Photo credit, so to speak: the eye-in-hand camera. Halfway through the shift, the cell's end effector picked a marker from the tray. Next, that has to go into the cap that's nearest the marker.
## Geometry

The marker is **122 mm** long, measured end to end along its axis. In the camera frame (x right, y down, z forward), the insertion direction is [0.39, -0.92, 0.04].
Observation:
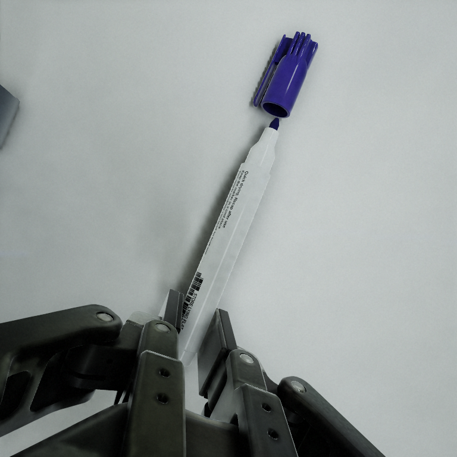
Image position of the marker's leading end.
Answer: (277, 117)
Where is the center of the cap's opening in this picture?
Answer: (275, 110)
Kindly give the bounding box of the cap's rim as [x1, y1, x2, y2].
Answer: [262, 102, 287, 117]
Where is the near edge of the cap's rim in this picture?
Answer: (277, 104)
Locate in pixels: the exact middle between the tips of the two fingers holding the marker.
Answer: (190, 319)
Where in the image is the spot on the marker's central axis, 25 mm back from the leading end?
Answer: (258, 163)
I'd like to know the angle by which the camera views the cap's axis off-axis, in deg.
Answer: 67
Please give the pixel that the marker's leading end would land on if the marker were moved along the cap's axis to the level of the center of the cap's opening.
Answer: (281, 109)
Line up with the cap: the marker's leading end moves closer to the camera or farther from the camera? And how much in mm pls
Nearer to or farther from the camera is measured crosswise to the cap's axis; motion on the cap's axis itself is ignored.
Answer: 3.8 mm farther
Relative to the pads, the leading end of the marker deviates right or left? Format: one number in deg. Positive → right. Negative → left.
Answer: +1
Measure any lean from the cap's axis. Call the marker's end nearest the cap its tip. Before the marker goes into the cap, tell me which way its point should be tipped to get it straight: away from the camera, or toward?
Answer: Toward
